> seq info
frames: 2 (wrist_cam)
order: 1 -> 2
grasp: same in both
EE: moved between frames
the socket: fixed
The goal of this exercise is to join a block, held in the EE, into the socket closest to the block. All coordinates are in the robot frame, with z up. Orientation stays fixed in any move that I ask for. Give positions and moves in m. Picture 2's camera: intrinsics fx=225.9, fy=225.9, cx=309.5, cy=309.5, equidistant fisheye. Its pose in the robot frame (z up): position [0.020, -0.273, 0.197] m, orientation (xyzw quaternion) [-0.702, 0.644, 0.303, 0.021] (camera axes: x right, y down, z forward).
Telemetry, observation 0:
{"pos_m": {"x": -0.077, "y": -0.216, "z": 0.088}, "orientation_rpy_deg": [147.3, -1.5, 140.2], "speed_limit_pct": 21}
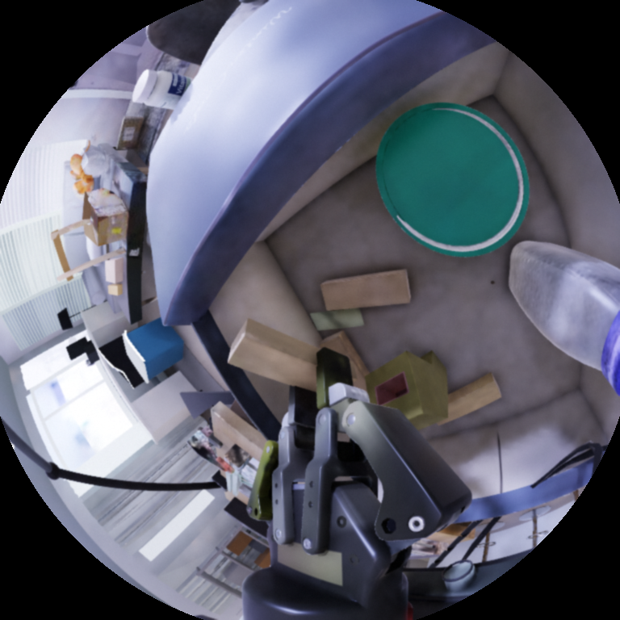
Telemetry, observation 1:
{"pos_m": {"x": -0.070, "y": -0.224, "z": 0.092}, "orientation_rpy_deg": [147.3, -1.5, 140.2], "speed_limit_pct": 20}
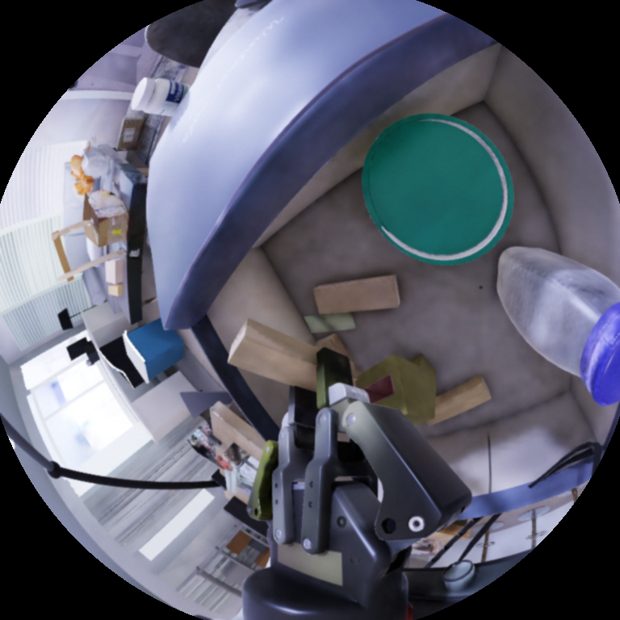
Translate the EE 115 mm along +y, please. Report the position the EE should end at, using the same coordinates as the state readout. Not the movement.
{"x": -0.070, "y": -0.109, "z": 0.092}
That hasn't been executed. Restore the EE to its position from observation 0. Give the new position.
{"x": -0.077, "y": -0.216, "z": 0.088}
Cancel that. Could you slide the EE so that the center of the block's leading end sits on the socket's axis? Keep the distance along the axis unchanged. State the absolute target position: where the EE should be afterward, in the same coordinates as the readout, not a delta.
{"x": -0.068, "y": -0.228, "z": 0.094}
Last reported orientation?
[147.3, -1.5, 140.2]
